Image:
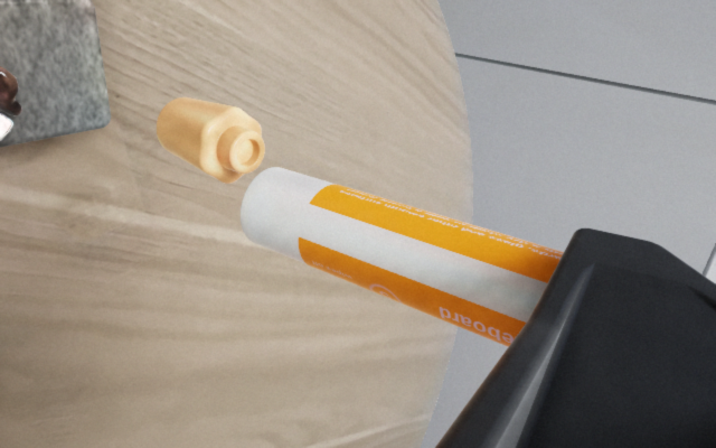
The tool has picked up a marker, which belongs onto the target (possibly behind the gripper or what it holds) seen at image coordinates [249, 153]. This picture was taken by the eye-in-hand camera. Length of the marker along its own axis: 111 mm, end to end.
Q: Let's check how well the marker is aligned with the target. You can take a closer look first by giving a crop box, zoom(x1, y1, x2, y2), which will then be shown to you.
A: zoom(140, 0, 460, 320)
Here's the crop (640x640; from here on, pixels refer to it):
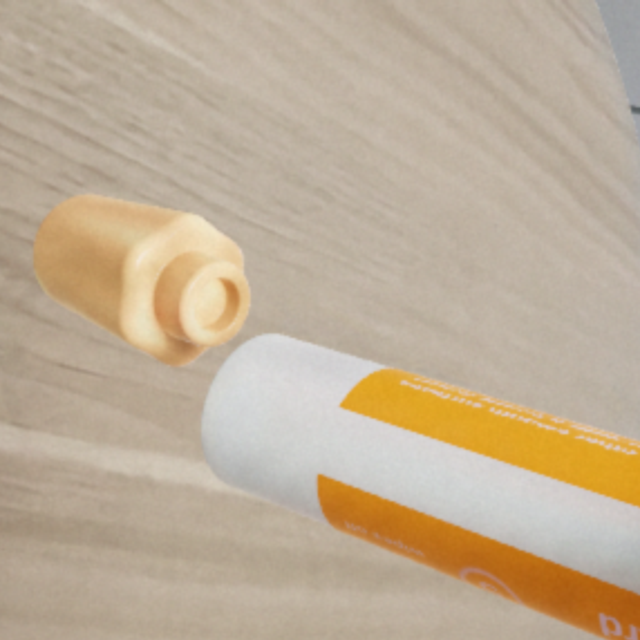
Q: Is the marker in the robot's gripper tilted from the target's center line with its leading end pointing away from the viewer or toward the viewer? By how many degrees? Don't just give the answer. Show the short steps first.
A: Leading end at (258, 411)
30 mm back along its center line: (484, 491)
If it were straight, that would be at (465, 509)
The difference has a component of 11.2 px away from the viewer
At about 5.64 px/mm, that's 11.2 / 5.64 = 2.0 mm
Its rear end leans asin(2.0 / 30) = 4° that way, so its leading end points toward the viewer
Final answer: Toward, 4°
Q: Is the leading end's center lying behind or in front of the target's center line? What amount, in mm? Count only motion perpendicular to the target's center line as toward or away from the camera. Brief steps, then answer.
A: Leading end at (258, 411), target at (218, 306)
Gap along the axis ≈ 17.1 mm
Pushed straight on, it lands at (164, 366)
Its miss has a component of 25.5 px toward the viewer
Scale that way ≈ 6.42 px/mm
Offset = 25.5 / 6.42 = 4.0 mm
Final answer: In front, 4.0 mm
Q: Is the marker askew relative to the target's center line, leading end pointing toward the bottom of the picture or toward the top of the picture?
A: Down
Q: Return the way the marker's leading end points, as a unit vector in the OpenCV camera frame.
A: [-0.81, -0.27, 0.52]
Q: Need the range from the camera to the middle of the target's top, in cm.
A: 14.1 cm
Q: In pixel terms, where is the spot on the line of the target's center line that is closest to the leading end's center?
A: (314, 345)
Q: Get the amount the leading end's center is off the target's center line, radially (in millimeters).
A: 10.1 mm
